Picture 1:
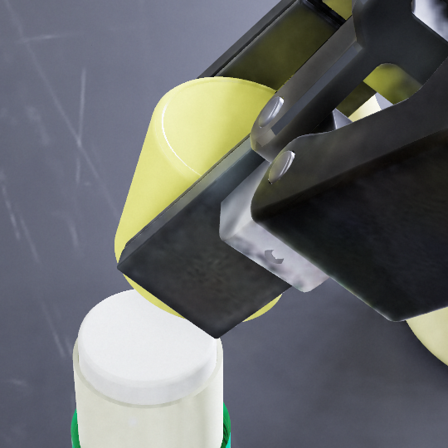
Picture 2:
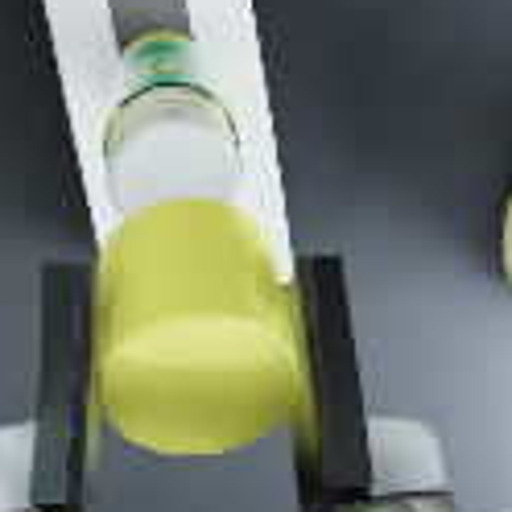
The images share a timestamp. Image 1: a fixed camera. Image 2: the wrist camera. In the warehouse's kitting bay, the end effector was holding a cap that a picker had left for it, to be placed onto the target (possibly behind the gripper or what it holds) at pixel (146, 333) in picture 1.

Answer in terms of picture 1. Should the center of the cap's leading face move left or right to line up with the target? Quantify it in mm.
left, 9.8 mm
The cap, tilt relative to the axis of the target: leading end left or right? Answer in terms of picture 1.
left
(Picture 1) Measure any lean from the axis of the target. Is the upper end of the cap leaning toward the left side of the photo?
No
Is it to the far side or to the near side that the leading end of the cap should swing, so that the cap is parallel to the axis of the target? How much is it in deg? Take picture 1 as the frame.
near side, 2 degrees
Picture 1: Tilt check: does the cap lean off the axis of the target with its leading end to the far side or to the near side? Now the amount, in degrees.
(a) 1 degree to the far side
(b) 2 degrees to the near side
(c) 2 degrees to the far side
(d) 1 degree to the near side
c
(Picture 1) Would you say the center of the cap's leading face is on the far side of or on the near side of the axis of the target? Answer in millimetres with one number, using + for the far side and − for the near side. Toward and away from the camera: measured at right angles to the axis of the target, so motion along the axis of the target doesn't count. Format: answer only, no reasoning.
-1.1
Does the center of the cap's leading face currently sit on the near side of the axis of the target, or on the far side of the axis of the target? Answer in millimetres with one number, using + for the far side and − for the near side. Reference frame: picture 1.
-1.1
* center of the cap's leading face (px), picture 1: [200, 259]
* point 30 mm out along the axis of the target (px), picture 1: [141, 208]
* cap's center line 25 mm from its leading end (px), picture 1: [236, 153]
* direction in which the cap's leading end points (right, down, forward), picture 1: [-0.22, 0.69, 0.68]
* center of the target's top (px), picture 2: [175, 183]
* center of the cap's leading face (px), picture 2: [186, 270]
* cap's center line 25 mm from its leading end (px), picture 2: [197, 374]
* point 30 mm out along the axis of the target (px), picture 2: [181, 242]
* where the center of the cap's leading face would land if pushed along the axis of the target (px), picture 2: [182, 231]
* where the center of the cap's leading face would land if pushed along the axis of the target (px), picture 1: [201, 336]
